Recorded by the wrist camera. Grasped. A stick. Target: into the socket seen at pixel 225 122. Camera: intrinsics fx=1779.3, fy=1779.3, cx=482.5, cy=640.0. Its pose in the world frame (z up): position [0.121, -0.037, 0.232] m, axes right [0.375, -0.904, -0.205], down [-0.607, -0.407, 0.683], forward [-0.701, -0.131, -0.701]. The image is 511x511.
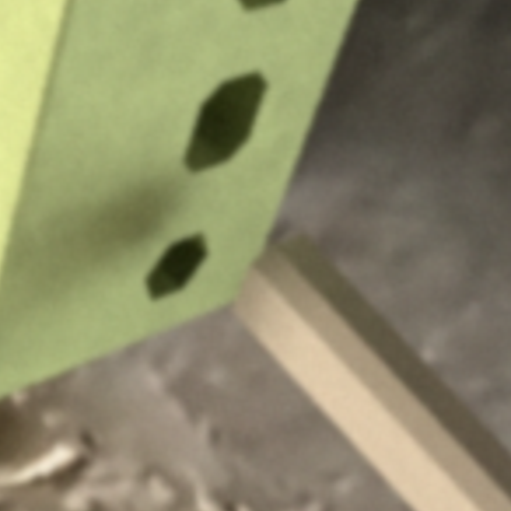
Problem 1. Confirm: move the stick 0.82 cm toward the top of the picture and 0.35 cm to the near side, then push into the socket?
Not yet. Tilt the stick's tail end 4° toward the top of the picture and 2° to the far side, pivoting on its leading end. Then make that move, and guide it straight in.
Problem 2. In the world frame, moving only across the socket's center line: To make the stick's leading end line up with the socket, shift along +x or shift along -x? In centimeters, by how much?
0.85 cm +x
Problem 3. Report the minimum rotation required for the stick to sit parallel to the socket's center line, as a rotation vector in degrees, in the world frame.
[4, 1, 1]
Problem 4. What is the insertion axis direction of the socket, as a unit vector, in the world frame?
[0.00, 0.89, -0.46]
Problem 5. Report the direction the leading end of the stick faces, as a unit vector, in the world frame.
[0.02, 0.85, -0.53]
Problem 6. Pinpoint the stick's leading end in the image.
(272, 276)
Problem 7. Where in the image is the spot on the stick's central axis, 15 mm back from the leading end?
(366, 378)
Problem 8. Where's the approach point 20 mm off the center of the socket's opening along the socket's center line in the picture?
(364, 248)
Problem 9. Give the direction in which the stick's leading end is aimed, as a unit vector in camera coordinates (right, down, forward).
[-0.65, -0.72, 0.24]
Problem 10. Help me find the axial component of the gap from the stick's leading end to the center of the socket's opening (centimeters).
1.31
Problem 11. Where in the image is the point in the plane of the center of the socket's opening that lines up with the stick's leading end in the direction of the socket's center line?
(185, 195)
